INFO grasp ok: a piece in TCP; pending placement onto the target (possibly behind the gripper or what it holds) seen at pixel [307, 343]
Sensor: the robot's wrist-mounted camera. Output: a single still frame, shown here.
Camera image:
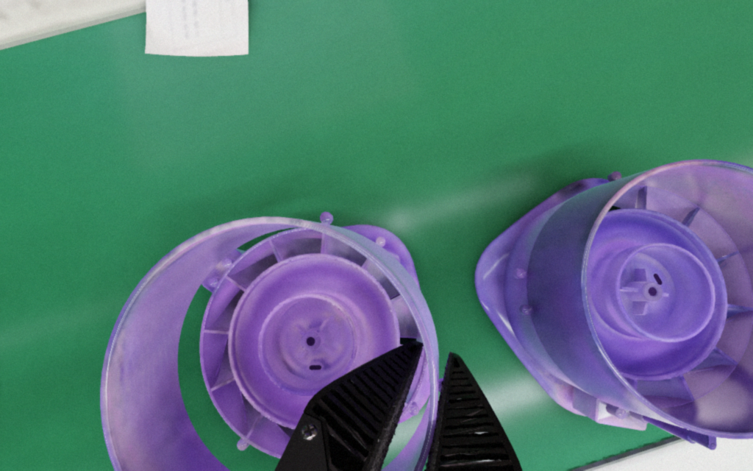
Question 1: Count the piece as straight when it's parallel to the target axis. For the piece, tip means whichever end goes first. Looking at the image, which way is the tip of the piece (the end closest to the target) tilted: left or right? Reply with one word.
right

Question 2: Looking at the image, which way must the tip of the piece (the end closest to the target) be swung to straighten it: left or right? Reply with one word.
left

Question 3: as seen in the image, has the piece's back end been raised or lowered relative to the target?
it's been lowered.

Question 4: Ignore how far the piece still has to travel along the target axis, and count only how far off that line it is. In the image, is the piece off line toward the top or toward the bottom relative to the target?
Toward the bottom

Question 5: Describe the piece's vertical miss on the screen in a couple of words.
Too far down
